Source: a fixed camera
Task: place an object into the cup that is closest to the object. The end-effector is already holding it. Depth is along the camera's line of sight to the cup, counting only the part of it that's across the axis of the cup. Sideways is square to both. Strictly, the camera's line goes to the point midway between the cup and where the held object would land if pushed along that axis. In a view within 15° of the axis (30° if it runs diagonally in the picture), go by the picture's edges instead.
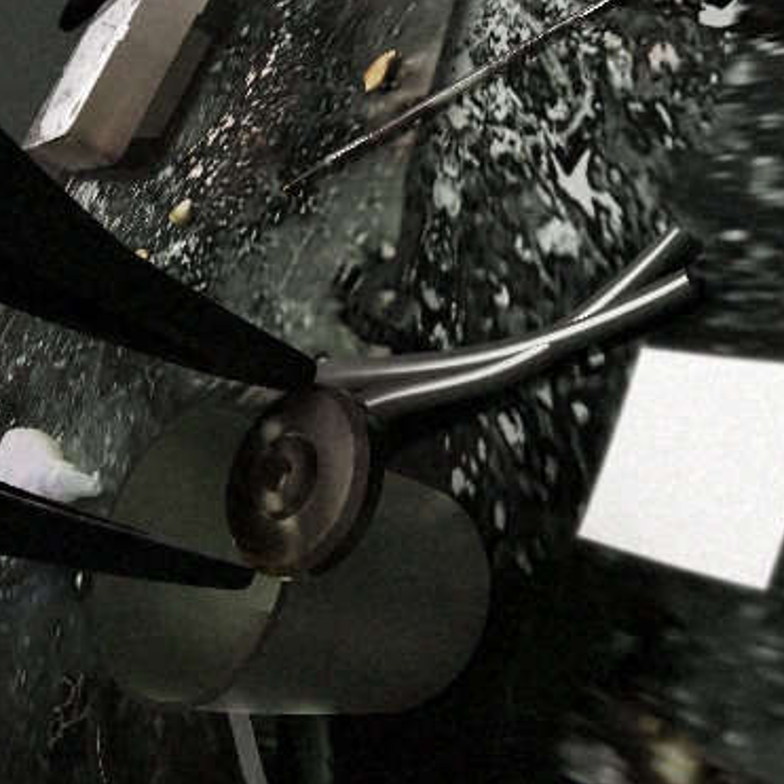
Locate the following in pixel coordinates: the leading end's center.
(312, 484)
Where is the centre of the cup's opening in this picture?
(180, 552)
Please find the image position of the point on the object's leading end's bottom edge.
(285, 580)
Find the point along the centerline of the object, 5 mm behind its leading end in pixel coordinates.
(287, 477)
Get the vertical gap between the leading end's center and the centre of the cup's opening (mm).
0.5 mm
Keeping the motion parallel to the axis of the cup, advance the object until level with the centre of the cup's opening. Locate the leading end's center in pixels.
(315, 485)
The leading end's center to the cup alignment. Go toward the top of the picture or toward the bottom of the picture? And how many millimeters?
down, 17.3 mm
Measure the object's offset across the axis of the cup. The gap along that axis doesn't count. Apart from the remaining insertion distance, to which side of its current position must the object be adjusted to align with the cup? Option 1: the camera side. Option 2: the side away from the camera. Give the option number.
2
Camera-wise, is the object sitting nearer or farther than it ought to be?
nearer
